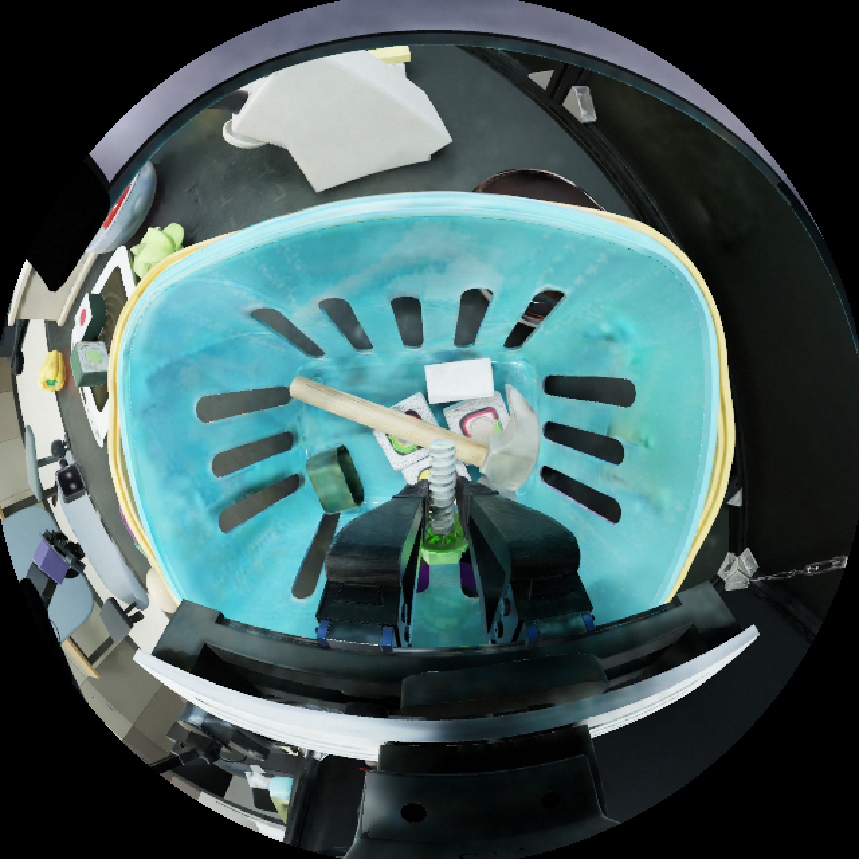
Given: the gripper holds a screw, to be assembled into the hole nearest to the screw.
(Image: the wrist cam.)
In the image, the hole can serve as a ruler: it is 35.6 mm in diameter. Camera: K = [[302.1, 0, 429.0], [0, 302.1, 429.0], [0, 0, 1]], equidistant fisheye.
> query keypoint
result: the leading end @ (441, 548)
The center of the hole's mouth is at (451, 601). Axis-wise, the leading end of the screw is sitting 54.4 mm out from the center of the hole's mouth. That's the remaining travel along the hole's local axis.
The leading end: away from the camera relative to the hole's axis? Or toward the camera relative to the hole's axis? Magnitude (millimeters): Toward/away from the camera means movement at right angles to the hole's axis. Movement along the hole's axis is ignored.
Toward, 18.0 mm

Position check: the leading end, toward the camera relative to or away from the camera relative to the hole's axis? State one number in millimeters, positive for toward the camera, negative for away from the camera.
18.0

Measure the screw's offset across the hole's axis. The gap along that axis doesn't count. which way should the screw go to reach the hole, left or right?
right

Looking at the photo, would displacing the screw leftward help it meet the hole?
No

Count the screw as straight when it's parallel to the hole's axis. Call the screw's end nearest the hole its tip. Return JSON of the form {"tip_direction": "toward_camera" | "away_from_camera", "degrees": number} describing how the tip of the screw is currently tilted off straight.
{"tip_direction": "away_from_camera", "degrees": 9}

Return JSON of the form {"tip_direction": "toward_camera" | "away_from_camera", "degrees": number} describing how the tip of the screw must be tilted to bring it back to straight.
{"tip_direction": "toward_camera", "degrees": 9}

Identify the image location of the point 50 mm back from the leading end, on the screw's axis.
(442, 461)

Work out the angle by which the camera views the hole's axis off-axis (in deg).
47°

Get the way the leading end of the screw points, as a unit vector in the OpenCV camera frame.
[0.01, 0.95, 0.32]

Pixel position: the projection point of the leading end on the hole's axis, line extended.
(453, 532)

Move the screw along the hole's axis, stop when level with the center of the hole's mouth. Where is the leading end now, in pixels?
(440, 620)

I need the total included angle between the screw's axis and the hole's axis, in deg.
9°
